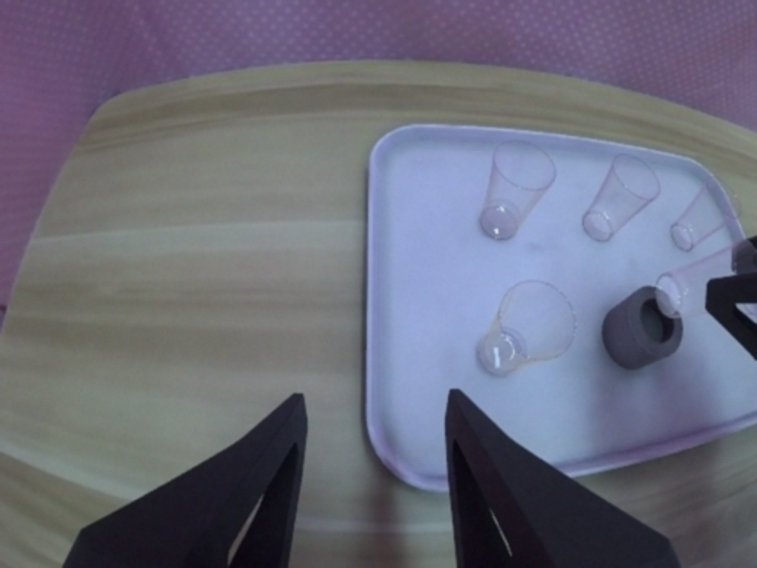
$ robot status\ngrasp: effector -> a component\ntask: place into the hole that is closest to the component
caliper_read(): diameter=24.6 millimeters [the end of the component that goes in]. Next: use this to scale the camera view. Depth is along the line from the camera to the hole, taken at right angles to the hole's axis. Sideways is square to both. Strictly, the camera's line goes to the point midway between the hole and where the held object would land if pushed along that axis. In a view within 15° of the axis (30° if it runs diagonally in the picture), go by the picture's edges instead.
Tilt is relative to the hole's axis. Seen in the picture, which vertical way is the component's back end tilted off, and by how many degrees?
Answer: Down, 16°
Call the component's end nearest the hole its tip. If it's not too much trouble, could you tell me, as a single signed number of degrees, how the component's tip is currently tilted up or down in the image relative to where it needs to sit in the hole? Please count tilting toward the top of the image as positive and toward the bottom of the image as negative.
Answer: +16°
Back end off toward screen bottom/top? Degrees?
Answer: Toward screen bottom, 16°
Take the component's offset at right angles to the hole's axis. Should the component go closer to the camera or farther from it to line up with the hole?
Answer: Closer
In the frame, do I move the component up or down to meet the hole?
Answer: down
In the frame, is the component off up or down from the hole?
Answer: up
